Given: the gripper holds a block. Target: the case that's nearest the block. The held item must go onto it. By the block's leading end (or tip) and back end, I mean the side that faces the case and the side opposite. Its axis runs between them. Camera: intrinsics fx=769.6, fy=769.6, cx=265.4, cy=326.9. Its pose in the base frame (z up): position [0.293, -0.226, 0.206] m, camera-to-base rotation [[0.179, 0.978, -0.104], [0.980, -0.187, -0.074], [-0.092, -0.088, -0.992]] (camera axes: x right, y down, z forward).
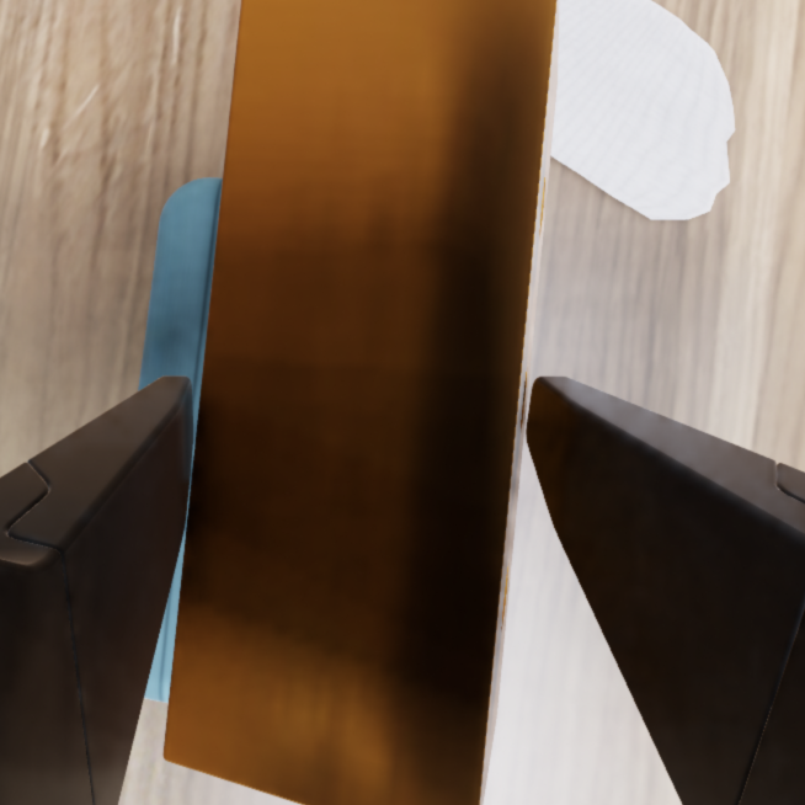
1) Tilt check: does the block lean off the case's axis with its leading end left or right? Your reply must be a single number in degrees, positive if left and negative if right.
-15
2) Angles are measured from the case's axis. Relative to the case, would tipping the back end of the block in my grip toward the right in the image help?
Yes
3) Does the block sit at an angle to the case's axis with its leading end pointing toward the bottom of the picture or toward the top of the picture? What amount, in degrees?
2° up
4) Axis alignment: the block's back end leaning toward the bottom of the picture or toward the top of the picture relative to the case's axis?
down
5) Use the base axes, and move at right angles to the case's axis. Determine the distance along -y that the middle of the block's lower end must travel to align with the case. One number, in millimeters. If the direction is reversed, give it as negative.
20.3
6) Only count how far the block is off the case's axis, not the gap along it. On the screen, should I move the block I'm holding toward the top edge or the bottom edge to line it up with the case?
bottom
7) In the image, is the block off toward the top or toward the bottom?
Top
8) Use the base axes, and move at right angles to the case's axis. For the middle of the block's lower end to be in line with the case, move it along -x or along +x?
+x
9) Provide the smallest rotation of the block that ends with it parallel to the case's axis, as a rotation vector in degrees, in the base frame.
[-15, 1, 0]
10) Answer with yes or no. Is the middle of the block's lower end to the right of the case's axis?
yes
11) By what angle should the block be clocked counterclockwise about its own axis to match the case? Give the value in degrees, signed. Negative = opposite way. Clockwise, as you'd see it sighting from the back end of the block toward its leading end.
0
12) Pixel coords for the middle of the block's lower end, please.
[404, 382]
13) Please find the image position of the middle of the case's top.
[304, 446]
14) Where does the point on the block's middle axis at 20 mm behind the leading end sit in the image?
[380, 384]
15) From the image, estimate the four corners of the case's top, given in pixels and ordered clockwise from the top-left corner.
[176, 181], [499, 213], [446, 738], [108, 681]
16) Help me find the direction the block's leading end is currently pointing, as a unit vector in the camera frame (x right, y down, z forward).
[0.35, 0.05, 0.94]
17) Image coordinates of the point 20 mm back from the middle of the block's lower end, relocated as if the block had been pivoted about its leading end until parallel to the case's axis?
[416, 379]
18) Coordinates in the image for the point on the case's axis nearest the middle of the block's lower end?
[297, 457]
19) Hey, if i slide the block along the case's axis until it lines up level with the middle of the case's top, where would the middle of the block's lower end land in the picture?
[392, 384]
